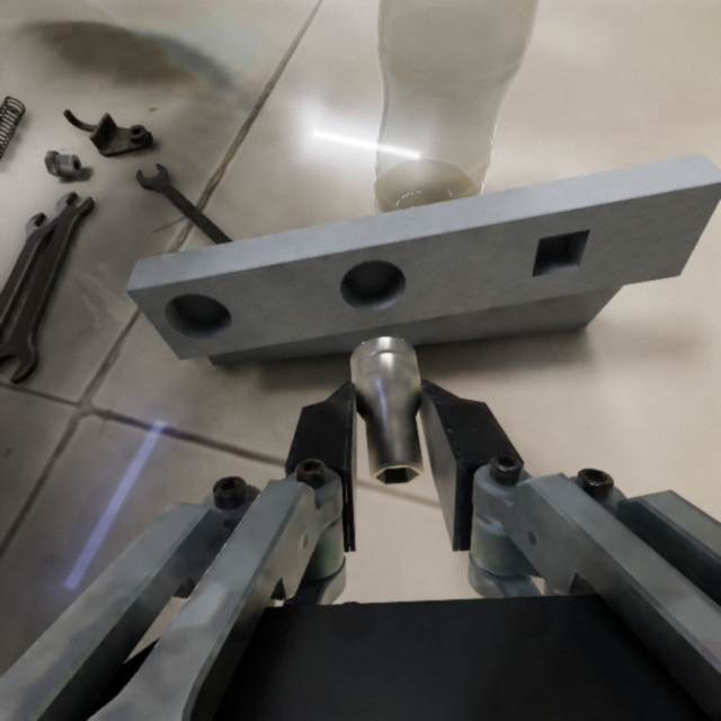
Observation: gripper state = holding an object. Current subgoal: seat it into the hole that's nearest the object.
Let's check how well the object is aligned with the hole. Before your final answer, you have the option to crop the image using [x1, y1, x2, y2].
[190, 220, 510, 540]
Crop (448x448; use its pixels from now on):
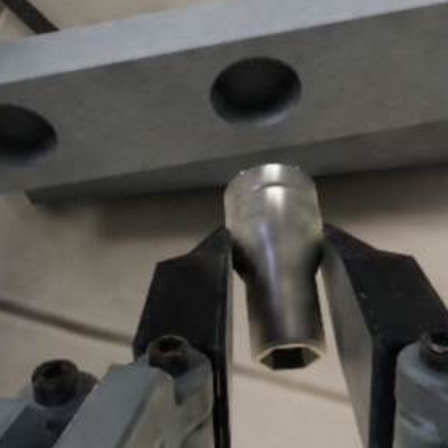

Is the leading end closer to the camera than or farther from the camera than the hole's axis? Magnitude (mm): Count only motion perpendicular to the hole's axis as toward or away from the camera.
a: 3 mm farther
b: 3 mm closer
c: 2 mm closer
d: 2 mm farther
a

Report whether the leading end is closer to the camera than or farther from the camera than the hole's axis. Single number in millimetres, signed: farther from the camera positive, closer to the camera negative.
3

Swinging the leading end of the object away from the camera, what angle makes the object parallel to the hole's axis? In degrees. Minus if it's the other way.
2

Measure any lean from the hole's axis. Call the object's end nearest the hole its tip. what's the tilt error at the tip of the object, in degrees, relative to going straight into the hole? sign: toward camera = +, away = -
+2°

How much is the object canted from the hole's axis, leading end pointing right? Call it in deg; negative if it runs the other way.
1

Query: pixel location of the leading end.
(269, 187)

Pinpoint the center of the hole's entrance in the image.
(255, 94)

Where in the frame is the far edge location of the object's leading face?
(272, 212)

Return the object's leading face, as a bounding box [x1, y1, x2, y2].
[226, 159, 312, 213]

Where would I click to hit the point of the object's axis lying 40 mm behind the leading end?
(288, 348)

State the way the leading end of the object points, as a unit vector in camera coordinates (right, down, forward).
[-0.06, -0.79, 0.61]

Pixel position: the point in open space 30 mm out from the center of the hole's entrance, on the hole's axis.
(268, 181)

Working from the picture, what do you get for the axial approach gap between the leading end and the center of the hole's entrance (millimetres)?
29 mm

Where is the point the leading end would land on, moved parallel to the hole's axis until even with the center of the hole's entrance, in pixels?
(257, 104)
